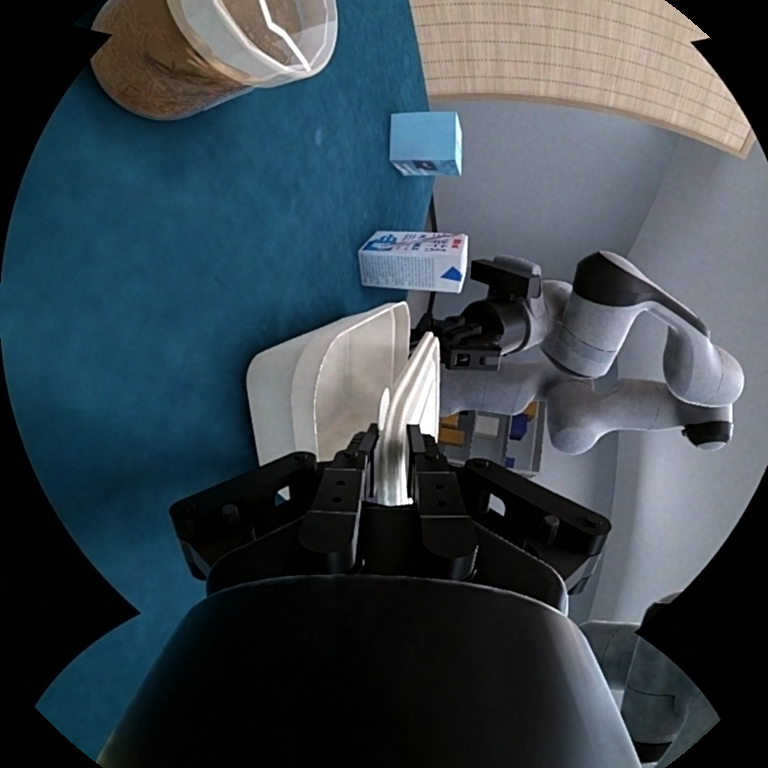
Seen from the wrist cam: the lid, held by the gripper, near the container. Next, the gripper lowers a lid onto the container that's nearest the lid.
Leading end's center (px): (414,436)
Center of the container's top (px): (377,401)
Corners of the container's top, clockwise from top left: (308,348), (411,296), (403,422), (327,555)
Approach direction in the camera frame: [-0.95, -0.14, 0.27]
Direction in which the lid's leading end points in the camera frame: [-0.96, -0.06, 0.26]
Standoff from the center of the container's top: 30.4 mm
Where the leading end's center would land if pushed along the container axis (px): (375,429)

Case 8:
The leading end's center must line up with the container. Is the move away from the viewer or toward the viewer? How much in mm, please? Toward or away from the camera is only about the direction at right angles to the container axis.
Unclear from this view: somewhere between 10.0 mm toward and 1.0 mm away. I'd look again from closer, or from another side.

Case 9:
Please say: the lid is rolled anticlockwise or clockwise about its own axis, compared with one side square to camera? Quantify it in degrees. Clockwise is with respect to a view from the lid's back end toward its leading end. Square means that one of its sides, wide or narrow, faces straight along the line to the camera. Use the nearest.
Anticlockwise, 31°

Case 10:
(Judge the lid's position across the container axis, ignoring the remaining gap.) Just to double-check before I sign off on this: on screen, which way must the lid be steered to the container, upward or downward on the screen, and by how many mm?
Upward, 20.9 mm

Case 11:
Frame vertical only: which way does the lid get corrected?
Toward the top

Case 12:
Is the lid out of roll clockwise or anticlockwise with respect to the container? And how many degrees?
0°

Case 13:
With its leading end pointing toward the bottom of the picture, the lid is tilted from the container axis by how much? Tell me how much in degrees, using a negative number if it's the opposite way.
5

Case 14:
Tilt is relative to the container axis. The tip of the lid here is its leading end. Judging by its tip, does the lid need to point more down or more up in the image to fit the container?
up

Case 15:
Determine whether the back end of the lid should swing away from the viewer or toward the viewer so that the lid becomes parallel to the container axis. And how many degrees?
0°
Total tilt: 5°
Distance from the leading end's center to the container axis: 22.5 mm
